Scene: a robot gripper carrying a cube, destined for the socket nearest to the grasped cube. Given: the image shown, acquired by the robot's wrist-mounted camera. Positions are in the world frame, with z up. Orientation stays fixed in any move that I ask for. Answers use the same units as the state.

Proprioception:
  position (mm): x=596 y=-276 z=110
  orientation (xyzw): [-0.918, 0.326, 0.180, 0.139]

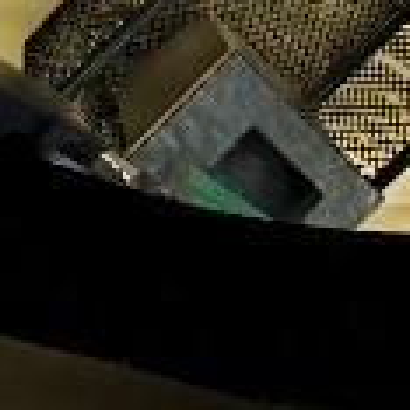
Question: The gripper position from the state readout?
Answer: x=596 y=-276 z=110
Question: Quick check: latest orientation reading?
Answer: [-0.918, 0.326, 0.180, 0.139]
